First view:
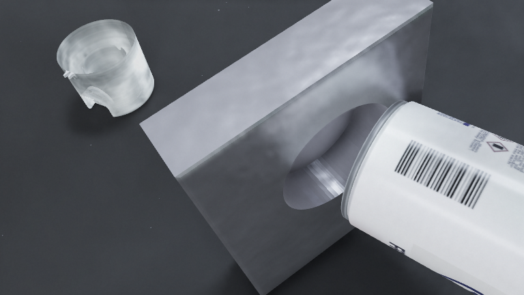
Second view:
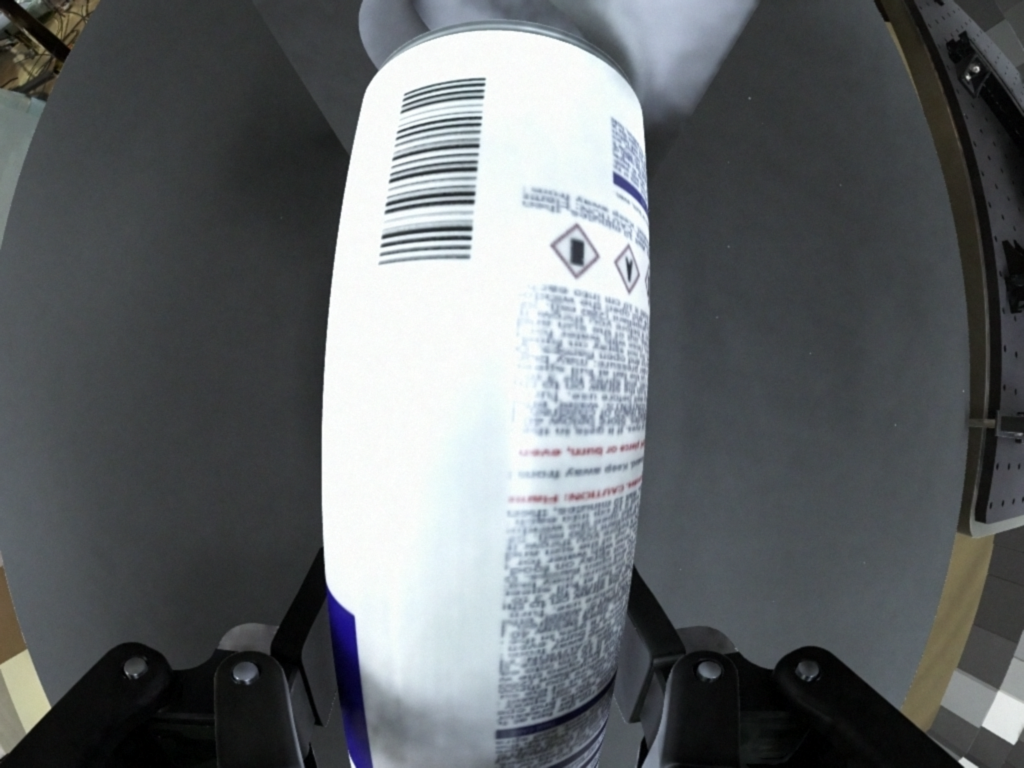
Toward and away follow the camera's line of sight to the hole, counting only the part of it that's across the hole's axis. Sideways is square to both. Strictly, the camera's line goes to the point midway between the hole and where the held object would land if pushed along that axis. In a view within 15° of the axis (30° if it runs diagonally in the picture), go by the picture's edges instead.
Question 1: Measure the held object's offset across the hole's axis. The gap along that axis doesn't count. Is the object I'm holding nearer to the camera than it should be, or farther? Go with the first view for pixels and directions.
It's farther than it should be.
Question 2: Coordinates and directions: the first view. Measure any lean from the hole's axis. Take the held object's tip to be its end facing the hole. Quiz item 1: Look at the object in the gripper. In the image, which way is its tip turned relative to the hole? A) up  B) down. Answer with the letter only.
B
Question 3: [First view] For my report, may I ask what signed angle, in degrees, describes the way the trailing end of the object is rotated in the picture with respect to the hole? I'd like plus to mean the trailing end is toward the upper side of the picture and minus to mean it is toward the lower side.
+18°
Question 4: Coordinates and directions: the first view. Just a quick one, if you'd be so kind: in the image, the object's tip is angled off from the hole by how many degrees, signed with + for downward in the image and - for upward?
+18°
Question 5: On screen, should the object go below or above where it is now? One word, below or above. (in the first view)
below
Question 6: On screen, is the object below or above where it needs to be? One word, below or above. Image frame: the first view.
above
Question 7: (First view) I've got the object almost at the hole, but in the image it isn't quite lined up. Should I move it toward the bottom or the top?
bottom
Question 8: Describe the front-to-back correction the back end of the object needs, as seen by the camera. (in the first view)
Leaning toward the camera
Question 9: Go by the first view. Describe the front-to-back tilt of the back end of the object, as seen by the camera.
Leaning away from the camera
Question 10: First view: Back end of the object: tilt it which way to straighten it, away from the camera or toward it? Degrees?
Toward the camera, 9°
